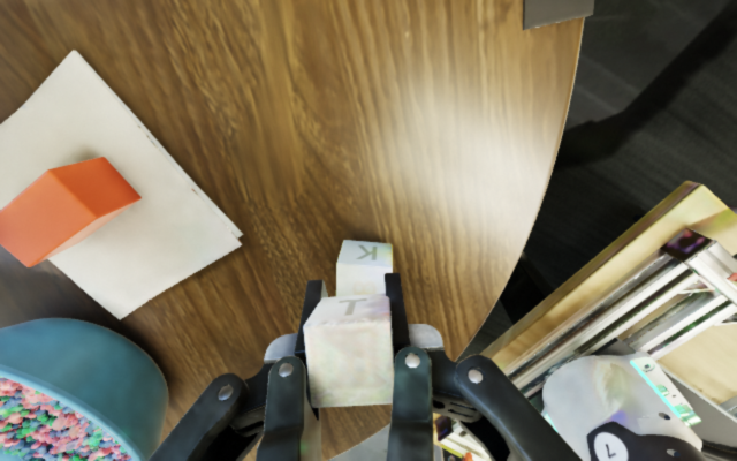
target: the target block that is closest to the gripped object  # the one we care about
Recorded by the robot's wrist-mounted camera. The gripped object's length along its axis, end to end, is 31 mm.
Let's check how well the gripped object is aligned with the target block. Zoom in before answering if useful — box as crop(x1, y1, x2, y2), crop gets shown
crop(240, 190, 510, 460)
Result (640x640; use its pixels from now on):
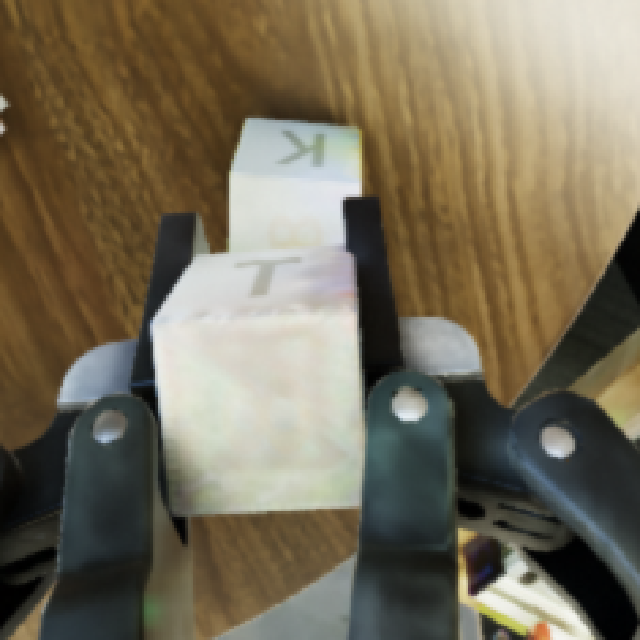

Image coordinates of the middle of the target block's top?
(292, 234)

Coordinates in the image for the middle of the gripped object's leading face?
(280, 326)

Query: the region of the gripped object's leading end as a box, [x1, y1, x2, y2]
[193, 241, 367, 409]

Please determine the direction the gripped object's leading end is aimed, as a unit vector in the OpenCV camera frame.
[0.06, -0.08, 0.99]

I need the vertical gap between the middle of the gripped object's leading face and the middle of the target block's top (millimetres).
33.5

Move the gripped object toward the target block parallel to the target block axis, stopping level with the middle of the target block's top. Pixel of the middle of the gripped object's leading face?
(294, 220)

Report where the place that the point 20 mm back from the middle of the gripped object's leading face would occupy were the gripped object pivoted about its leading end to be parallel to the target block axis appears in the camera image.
(268, 417)

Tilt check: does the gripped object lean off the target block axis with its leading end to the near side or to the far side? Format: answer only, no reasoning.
Far side

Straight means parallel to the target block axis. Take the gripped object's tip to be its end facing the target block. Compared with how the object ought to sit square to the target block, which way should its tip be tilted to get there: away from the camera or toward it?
Toward it

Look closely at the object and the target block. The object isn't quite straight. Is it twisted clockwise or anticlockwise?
anticlockwise

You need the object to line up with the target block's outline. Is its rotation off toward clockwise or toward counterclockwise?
It's off toward counterclockwise.

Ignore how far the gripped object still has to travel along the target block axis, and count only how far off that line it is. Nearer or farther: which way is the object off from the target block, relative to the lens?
Nearer

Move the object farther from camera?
Yes

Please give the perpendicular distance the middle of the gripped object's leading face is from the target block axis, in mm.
3.9
